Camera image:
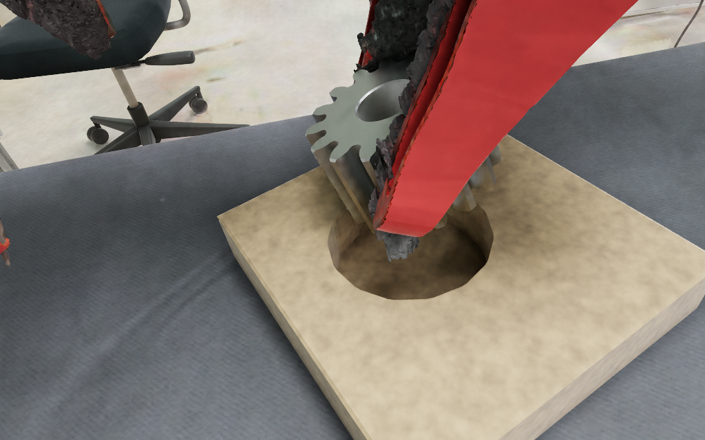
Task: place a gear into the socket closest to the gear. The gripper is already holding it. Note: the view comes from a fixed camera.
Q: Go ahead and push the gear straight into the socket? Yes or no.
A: No. Tilt the gear's upper end 17 degrees right, pivoting on its bottom. Shift the gear 0.39 cm left and 1.21 cm to the near side. Then slide it straight in.
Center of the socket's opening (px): [408, 233]
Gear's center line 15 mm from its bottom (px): [401, 133]
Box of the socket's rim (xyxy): [327, 180, 492, 299]
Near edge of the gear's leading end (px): [424, 234]
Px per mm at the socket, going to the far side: 2.8
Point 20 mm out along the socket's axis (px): [404, 174]
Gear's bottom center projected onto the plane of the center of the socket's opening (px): [421, 201]
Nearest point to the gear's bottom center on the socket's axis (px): [406, 209]
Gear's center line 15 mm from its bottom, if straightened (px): [418, 129]
